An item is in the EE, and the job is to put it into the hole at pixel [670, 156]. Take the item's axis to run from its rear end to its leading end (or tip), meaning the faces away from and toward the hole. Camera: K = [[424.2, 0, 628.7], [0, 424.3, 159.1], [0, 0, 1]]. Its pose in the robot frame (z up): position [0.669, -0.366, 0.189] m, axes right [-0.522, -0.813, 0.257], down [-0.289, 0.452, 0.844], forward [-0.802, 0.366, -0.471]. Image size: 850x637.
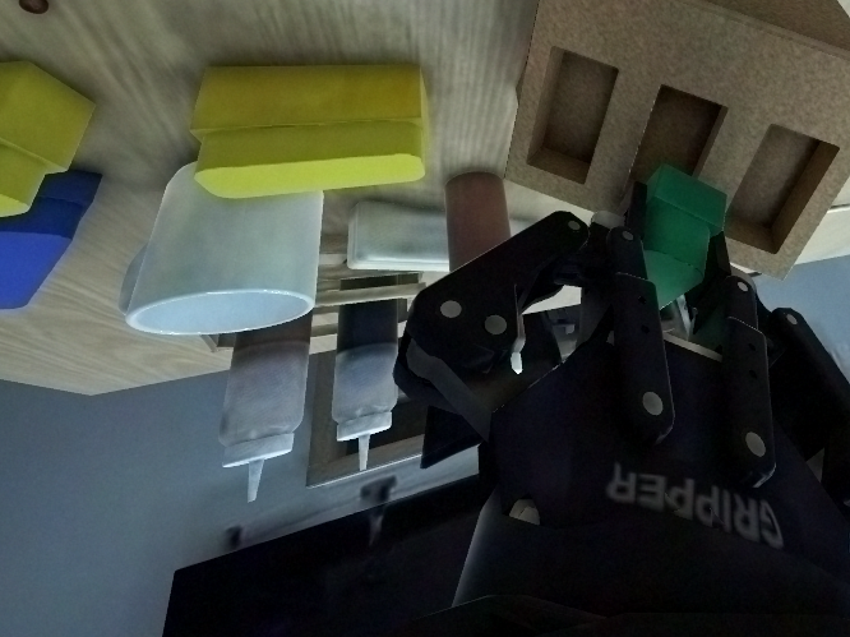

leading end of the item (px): [662, 212]
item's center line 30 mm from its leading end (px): [648, 269]
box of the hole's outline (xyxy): [620, 83, 729, 220]
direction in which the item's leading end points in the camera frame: [0.24, -0.71, 0.66]
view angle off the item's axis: 54°
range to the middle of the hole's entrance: 20.3 cm
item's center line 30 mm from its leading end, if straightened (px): [654, 251]
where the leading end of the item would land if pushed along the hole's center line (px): [665, 198]
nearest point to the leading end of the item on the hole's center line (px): [667, 169]
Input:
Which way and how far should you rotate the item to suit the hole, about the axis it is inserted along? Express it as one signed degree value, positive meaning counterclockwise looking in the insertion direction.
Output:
+11°
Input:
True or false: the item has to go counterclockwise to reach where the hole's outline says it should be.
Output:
True.
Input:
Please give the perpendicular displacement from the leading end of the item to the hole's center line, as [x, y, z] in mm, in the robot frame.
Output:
[13.1, -14.5, -12.5]
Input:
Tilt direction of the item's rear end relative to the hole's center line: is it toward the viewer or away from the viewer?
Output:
away
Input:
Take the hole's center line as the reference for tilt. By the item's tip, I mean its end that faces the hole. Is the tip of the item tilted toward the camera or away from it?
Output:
toward
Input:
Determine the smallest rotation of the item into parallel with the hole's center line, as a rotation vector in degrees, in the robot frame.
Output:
[12, 15, -11]
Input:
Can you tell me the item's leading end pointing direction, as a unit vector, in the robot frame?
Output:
[-0.46, -0.27, -0.85]
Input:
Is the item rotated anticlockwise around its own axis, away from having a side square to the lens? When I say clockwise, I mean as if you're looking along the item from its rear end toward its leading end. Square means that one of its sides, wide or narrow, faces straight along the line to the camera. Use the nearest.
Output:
no
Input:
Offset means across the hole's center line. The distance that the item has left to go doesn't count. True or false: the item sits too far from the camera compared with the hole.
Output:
True
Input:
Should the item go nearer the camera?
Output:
Yes
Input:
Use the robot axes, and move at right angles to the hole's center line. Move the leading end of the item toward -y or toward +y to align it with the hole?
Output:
-y
